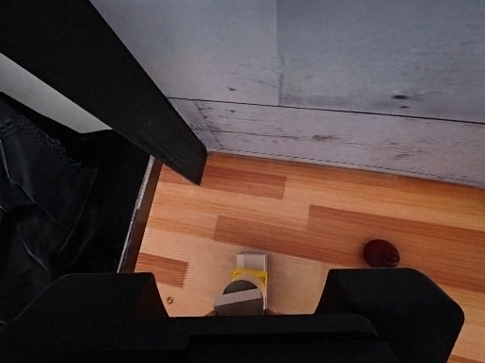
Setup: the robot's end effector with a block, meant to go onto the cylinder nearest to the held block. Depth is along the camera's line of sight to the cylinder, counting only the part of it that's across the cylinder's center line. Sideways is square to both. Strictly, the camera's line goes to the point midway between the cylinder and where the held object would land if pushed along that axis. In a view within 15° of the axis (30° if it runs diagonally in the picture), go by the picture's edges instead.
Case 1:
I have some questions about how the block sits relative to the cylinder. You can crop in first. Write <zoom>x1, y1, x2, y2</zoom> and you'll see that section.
<zoom>200, 243, 320, 363</zoom>
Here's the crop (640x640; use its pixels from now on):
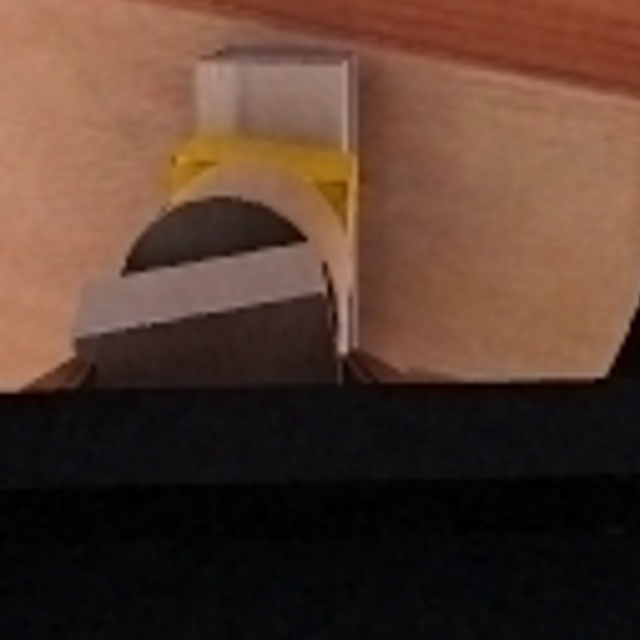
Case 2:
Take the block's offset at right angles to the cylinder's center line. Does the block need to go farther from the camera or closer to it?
Closer to the camera, by 4.1 mm.
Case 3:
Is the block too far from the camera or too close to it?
Too far from the camera, by 4.1 mm.
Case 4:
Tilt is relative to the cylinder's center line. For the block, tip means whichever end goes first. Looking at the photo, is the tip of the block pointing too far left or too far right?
It's pointing too far left.
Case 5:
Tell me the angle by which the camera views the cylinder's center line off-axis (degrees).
17°
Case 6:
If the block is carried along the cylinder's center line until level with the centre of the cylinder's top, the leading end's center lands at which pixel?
[227, 359]
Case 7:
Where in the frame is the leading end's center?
[218, 380]
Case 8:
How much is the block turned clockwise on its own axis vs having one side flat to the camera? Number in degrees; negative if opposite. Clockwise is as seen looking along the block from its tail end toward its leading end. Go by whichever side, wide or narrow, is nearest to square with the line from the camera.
-8
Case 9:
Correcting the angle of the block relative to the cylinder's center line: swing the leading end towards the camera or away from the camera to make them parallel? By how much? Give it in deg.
Away, 4°
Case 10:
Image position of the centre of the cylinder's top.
[224, 318]
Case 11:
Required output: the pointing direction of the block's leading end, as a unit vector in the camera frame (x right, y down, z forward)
[-0.02, 0.06, 1.00]
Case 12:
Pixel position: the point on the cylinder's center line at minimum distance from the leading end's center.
[214, 336]
